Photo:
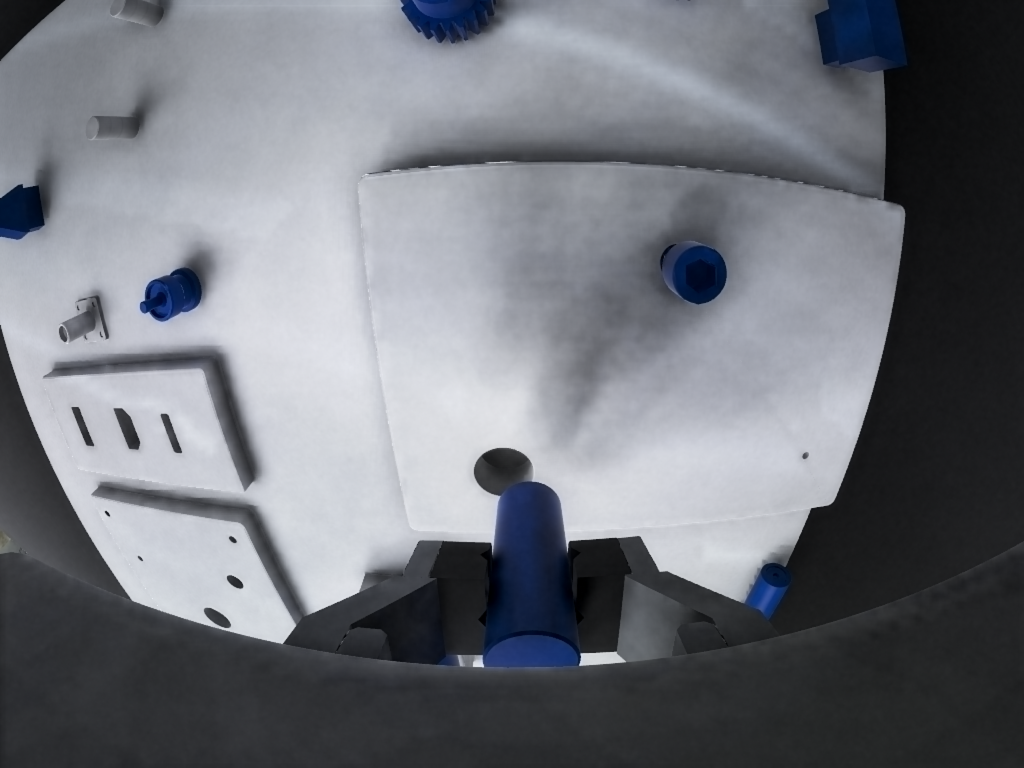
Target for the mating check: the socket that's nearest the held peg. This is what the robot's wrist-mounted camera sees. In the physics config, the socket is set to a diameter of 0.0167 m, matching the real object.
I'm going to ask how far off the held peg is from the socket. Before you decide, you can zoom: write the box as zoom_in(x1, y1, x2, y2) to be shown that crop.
zoom_in(340, 310, 710, 680)
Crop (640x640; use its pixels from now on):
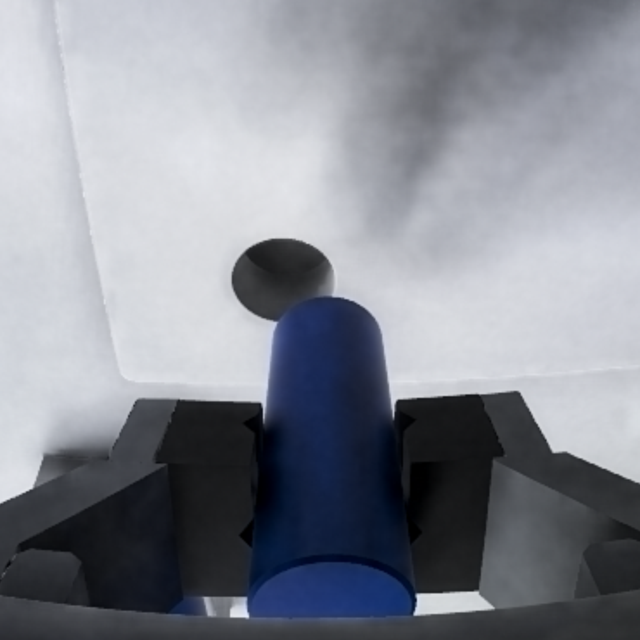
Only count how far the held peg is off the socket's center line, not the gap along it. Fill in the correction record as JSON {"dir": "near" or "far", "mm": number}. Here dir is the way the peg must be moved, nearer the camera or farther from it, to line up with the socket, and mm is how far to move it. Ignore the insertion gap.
{"dir": "far", "mm": 1.0}
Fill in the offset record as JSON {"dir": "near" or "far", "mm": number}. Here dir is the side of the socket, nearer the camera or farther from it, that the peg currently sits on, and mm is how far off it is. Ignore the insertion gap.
{"dir": "near", "mm": 1.0}
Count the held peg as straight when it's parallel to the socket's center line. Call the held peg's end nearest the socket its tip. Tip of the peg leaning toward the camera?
No
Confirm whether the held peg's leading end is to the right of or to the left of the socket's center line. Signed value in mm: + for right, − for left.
7.0
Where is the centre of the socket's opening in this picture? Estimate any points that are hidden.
(283, 282)
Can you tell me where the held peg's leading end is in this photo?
(327, 342)
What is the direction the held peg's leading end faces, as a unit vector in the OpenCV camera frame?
[0.02, -0.29, 0.96]
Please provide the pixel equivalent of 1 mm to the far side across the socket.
4.9
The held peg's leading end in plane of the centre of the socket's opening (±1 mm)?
no
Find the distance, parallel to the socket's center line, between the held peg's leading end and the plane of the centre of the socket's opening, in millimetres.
16.1 mm
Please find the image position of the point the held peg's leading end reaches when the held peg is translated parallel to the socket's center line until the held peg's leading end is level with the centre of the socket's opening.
(326, 278)
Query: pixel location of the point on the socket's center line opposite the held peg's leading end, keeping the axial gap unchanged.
(279, 346)
